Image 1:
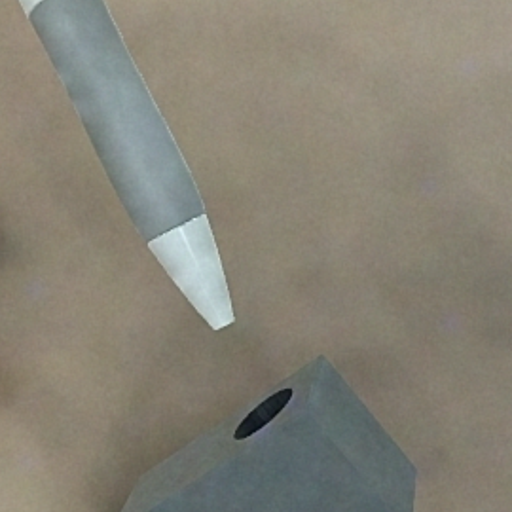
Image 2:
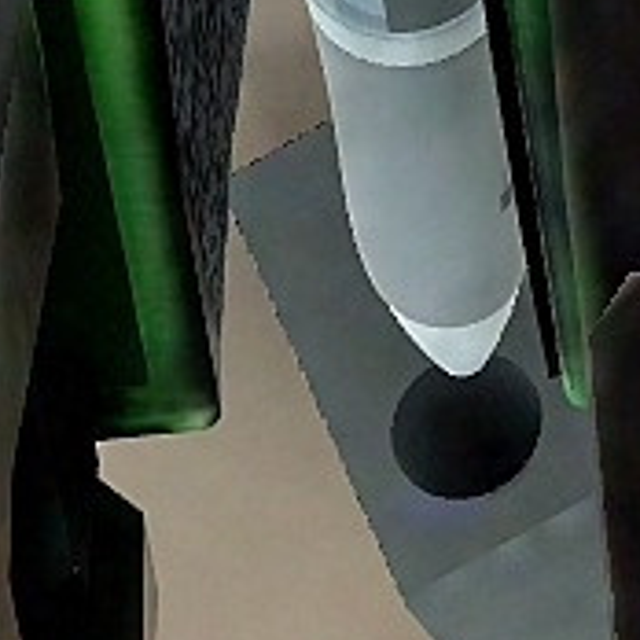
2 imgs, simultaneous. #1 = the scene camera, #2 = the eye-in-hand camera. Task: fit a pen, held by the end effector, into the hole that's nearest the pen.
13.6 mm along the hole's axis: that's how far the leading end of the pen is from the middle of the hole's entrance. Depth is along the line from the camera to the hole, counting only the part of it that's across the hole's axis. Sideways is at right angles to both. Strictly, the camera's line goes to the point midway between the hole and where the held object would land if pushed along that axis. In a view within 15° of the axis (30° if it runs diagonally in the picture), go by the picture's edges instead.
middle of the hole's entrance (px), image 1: (263, 413)
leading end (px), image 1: (224, 325)
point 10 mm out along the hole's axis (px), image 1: (220, 363)
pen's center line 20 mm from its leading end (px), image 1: (162, 201)
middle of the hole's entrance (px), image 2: (466, 424)
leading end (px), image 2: (462, 354)
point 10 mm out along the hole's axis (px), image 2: (421, 363)
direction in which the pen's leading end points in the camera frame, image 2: [0.11, 0.54, 0.84]
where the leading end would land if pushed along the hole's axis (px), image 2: (521, 439)
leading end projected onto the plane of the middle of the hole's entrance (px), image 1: (282, 393)
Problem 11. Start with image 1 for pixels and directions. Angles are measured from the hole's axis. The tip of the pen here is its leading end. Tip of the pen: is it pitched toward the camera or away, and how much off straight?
Toward, 7°
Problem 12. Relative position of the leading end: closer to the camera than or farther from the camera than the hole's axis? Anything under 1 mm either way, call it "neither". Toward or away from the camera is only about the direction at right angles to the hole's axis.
farther
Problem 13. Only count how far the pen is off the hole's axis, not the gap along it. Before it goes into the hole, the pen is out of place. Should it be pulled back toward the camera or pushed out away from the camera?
Pulled back
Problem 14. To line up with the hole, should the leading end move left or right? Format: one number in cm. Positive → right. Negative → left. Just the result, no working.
-0.4
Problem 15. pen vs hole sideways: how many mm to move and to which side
4 mm, left
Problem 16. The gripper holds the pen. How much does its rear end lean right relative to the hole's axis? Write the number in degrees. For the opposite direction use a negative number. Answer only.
14
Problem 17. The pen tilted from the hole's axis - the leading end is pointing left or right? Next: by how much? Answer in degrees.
14° left
